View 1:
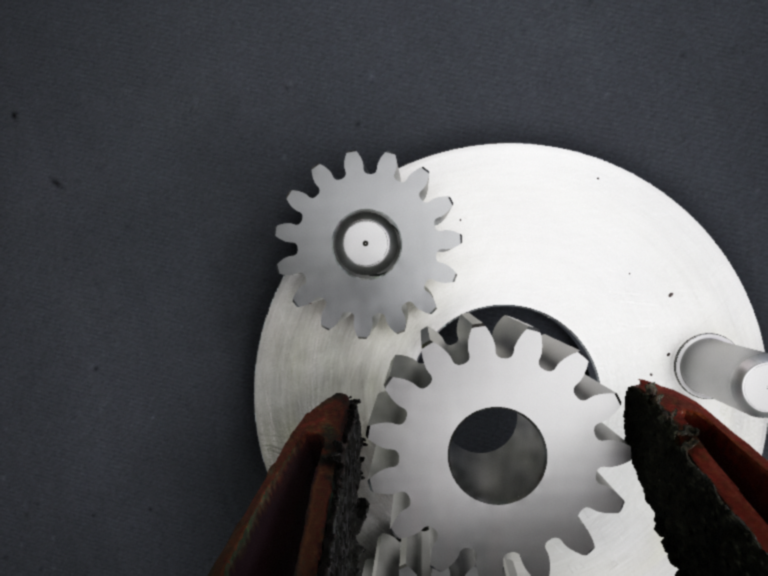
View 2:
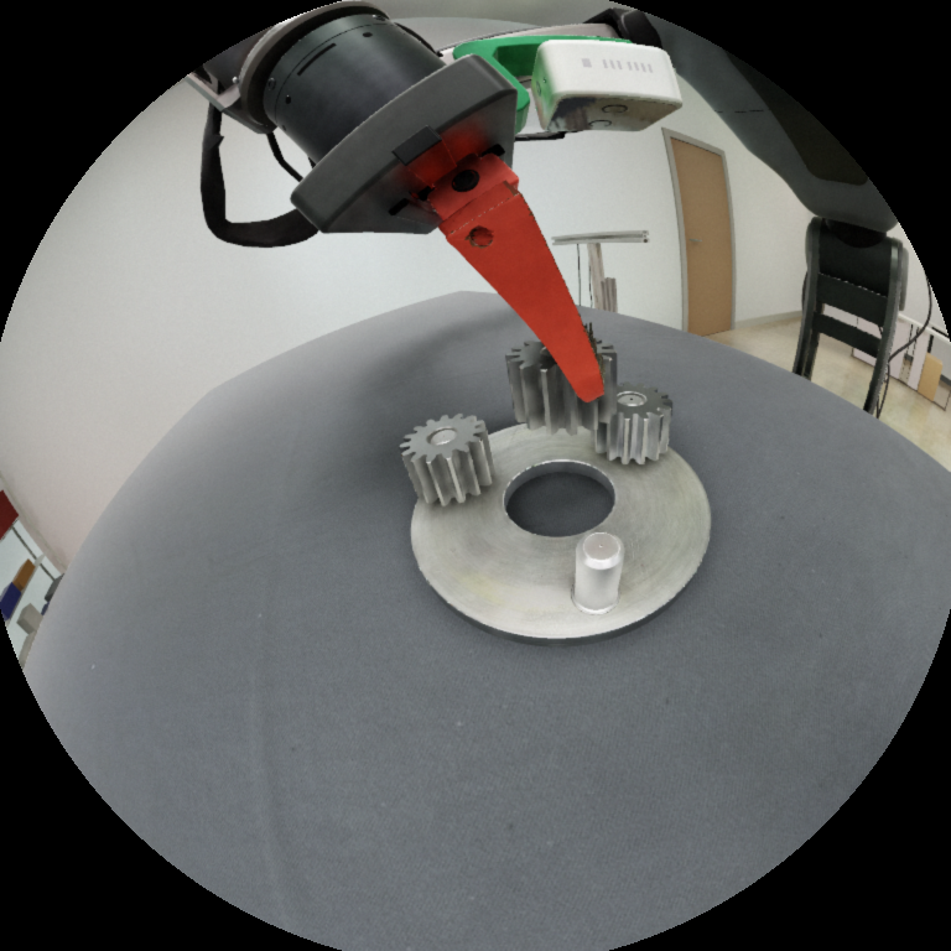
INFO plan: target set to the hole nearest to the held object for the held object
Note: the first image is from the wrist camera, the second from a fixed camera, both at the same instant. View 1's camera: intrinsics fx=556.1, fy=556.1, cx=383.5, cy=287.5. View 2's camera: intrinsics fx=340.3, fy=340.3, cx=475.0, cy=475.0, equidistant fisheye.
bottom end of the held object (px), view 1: (479, 415)
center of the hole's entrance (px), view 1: (503, 399)
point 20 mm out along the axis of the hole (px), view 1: (516, 420)
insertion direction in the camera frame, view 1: [0.07, -0.04, 1.00]
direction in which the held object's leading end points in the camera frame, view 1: [0.06, -0.02, 1.00]
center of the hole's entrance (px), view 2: (559, 493)
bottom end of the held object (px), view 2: (564, 408)
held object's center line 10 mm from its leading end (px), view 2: (563, 386)
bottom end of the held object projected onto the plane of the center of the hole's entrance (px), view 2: (569, 478)
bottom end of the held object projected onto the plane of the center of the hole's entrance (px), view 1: (465, 379)

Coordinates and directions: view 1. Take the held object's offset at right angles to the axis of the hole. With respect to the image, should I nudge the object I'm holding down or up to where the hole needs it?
down

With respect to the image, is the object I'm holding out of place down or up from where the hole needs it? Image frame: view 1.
up

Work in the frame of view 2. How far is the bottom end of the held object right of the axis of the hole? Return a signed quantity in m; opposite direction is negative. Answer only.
0.0050
